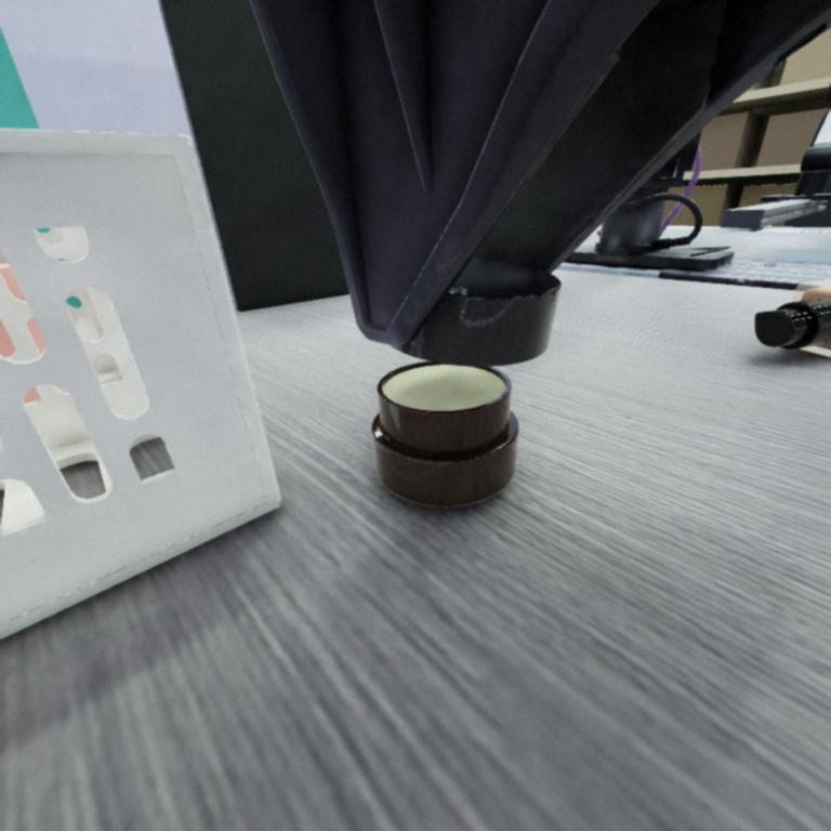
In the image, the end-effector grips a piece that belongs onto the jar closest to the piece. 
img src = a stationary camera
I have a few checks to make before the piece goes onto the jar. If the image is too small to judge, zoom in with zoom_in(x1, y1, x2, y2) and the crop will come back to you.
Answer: zoom_in(320, 230, 640, 550)
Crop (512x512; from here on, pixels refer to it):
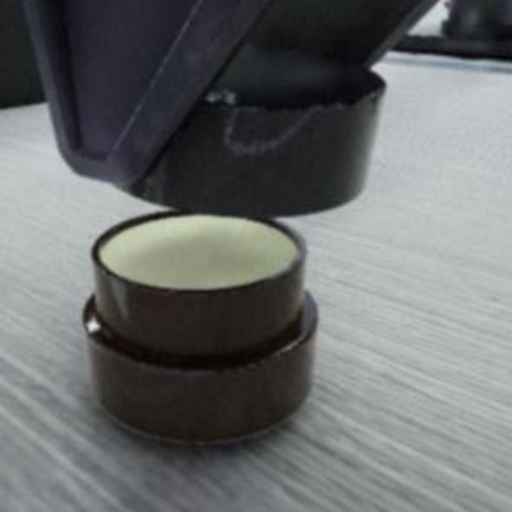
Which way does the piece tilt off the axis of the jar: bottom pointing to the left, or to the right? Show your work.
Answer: Bottom at (229, 165)
10 mm back along its center line: (235, 105)
If it were straight, that would be at (230, 105)
The difference has a component of 5.3 px to the right
At about 6.22 px/mm, that's 5.3 / 6.22 = 0.9 mm
Its upper end leans asin(0.9 / 10) = 5° that way, so its bottom points to the left
So: left
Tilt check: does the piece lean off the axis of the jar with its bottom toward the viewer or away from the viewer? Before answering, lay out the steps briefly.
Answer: If it were straight, the piece would be seen about 73° from end-on
It's seen about 71° from end-on
Its upper end leans 73 - 71 = 2° toward the viewer, so its bottom points away from the viewer
So: away
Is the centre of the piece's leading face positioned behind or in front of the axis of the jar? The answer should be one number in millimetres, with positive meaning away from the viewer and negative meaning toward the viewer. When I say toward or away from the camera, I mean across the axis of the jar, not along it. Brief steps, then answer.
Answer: Bottom at (229, 165), jar at (197, 244)
Gap along the axis ≈ 16.1 mm
Pushed straight on, it lands at (229, 252)
Its miss has a component of 8.9 px toward the viewer
Scale that way ≈ 2.18 px/mm
Offset = 8.9 / 2.18 = 4.1 mm
So: -4.1
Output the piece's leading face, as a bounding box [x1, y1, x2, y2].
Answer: [96, 127, 365, 219]
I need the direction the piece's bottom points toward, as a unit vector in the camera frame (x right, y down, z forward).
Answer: [-0.04, 0.86, 0.51]
